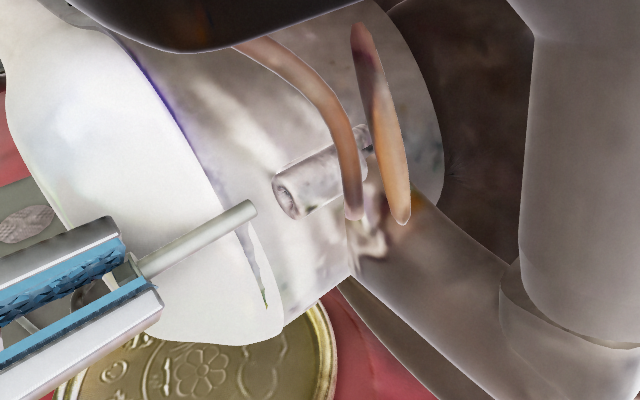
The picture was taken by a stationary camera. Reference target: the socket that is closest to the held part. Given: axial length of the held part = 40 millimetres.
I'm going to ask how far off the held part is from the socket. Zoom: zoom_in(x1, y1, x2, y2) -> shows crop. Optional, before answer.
zoom_in(180, 140, 340, 300)
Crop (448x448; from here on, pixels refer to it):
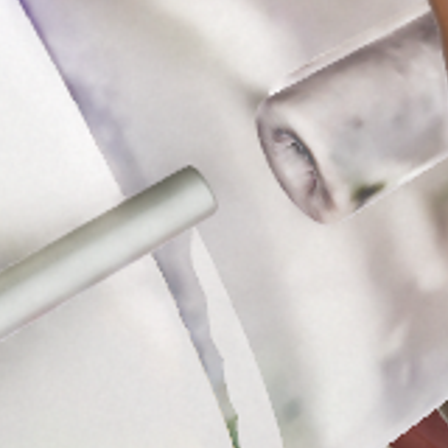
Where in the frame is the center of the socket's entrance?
(295, 164)
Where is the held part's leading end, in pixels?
(205, 187)
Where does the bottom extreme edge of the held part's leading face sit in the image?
(220, 211)
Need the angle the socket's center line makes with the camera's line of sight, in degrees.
68°
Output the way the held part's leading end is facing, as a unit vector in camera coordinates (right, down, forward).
[0.80, -0.49, 0.35]
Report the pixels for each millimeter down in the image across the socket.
9.8
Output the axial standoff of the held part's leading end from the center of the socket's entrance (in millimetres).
7.1 mm
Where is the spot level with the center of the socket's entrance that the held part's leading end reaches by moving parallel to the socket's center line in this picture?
(261, 157)
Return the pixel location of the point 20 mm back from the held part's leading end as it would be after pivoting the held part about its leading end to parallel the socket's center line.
(29, 281)
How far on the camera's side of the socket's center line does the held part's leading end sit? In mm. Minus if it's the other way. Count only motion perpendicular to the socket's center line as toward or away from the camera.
-7.5
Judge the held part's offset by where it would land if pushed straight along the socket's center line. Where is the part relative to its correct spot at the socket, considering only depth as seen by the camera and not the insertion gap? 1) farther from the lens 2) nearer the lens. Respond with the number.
1
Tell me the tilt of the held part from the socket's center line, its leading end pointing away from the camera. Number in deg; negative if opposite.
-6
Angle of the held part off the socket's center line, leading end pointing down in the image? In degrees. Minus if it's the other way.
-2
